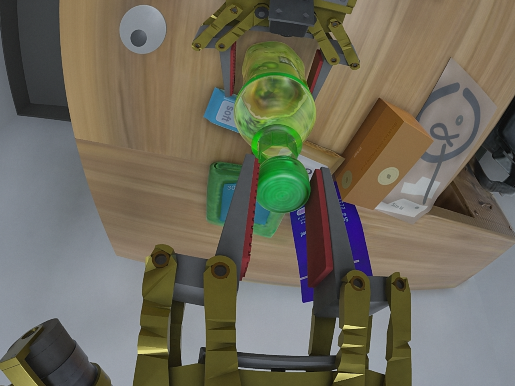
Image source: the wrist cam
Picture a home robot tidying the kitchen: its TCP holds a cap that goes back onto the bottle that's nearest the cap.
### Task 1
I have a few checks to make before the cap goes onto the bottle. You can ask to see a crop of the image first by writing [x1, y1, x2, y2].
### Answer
[220, 130, 320, 230]
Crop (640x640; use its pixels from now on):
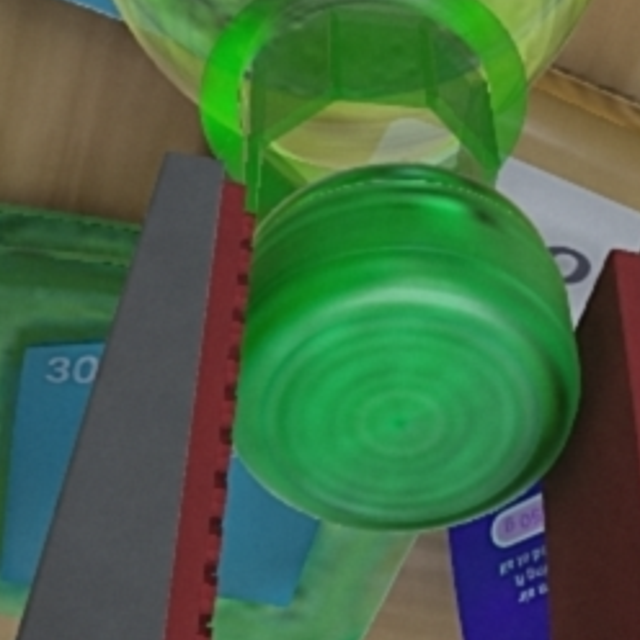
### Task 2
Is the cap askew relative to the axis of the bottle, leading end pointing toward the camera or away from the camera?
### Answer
Away
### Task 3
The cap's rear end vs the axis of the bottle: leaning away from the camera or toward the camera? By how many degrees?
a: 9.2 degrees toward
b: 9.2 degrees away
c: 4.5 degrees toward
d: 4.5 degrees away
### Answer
c
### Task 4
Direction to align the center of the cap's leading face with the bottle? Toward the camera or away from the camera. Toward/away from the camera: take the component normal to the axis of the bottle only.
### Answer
Toward
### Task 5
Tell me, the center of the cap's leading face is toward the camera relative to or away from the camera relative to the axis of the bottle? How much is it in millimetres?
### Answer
4 mm away
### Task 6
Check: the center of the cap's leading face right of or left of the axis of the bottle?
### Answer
Right
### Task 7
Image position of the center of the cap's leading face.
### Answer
(395, 292)
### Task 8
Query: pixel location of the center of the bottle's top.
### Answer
(368, 193)
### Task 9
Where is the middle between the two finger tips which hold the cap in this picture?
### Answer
(409, 323)
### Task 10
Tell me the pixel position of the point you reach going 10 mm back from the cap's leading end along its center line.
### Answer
(398, 365)
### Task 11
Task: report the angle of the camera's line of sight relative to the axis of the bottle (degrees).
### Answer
38.6
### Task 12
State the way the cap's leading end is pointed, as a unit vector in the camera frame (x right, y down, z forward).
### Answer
[0.05, -0.67, 0.74]
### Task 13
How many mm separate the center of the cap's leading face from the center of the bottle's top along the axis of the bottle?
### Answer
10 mm
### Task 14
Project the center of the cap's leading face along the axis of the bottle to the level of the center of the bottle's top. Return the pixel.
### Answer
(391, 222)
